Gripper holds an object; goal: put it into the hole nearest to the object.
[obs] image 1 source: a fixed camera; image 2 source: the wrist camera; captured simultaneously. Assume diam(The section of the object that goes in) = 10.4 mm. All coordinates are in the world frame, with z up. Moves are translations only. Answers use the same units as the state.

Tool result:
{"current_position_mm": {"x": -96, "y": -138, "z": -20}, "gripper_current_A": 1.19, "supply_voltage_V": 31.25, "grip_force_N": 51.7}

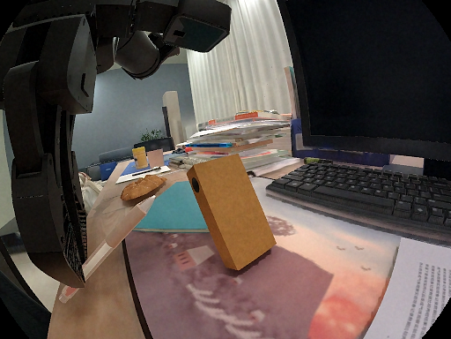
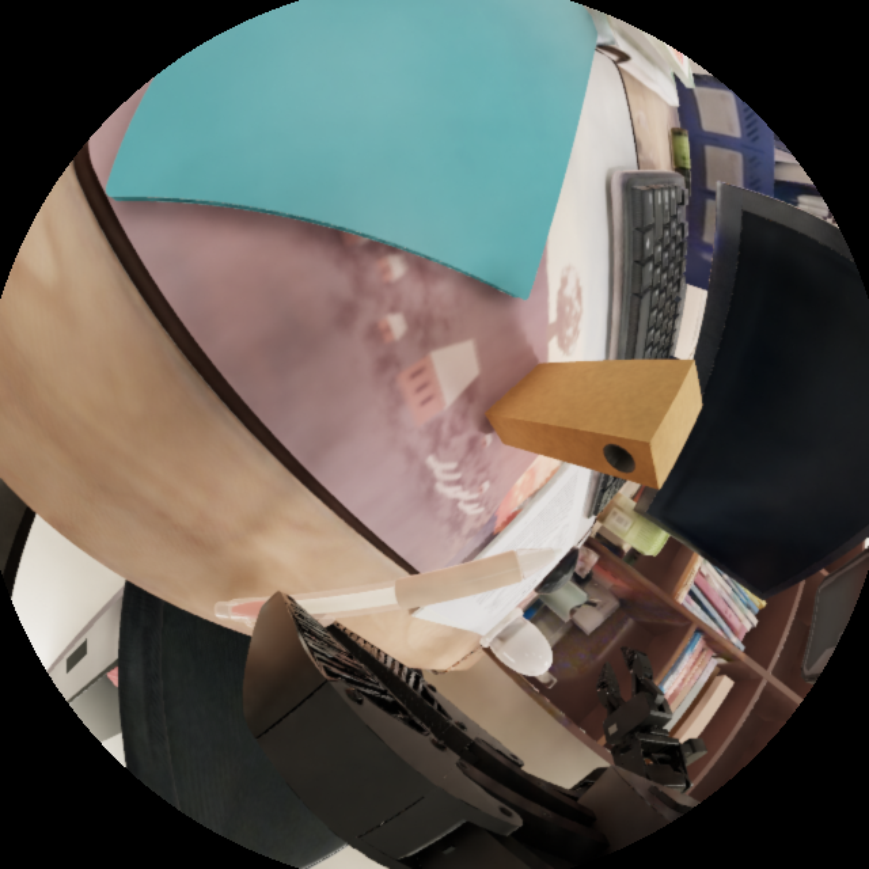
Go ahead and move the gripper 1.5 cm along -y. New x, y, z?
{"x": -96, "y": -153, "z": -20}
